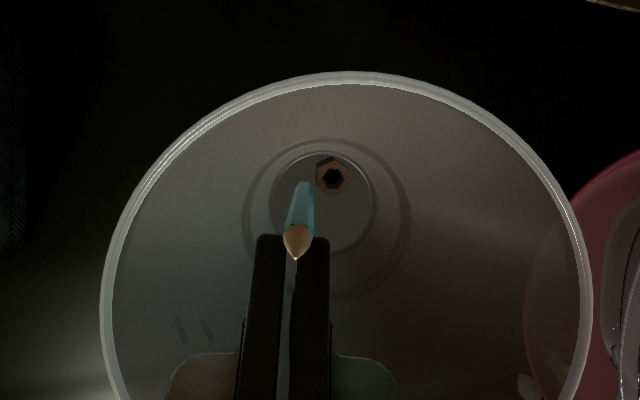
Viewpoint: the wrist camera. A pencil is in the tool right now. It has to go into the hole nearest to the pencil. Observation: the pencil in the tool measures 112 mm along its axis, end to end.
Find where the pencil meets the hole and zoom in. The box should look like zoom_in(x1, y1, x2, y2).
zoom_in(220, 70, 370, 220)
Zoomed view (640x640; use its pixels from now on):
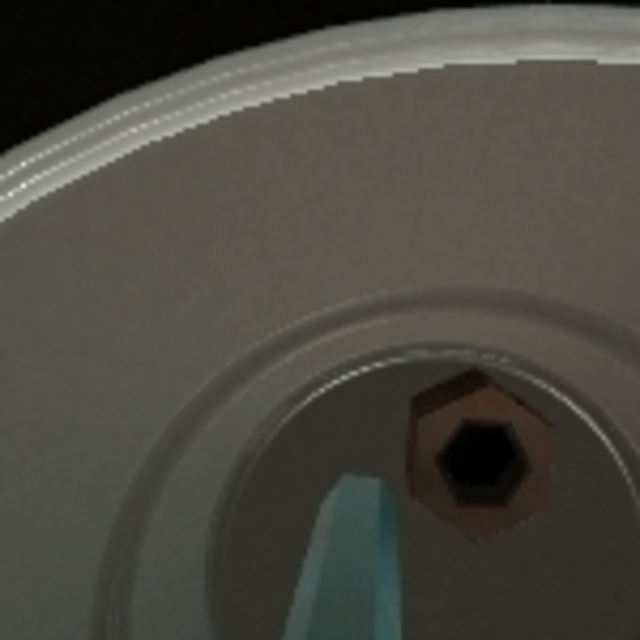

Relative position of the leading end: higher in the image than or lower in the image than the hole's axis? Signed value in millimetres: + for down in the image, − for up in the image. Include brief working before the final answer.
Leading end at [358, 508], hole at [483, 463]
Gap along the axis ≈ 31.9 mm
Pushed straight in, it lands at [359, 475]
Its miss has a component of 10.9 px down in the image
Scale that way ≈ 9.07 px/mm
Offset = 10.9 / 9.07 = 1.2 mm
Answer: 1.2

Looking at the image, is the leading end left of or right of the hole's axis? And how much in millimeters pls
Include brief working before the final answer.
Leading end at [358, 508], hole at [483, 463]
Gap along the axis ≈ 31.9 mm
Pushed straight in, it lands at [359, 475]
Its miss has a component of 123.7 px left
Scale that way ≈ 9.1 px/mm
Offset = 123.7 / 9.1 = 13.6 mm
Answer: Left, 13.6 mm

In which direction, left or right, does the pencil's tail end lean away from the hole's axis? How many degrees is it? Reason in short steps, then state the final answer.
Leading end at [358, 508]
50 mm back along its center line: [355, 606]
If it were straight, that would be at [355, 590]
The difference has a component of 0.8 px left
At about 13.99 px/mm, that's 0.8 / 13.99 = 0.1 mm
Its tail end leans asin(0.1 / 50) = 0° that way
Answer: 0°

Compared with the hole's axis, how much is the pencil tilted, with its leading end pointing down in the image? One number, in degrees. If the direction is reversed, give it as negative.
-1
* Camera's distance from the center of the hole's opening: 23.3 cm
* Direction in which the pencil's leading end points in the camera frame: [-0.03, -0.16, 0.99]
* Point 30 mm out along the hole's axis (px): [500, 493]
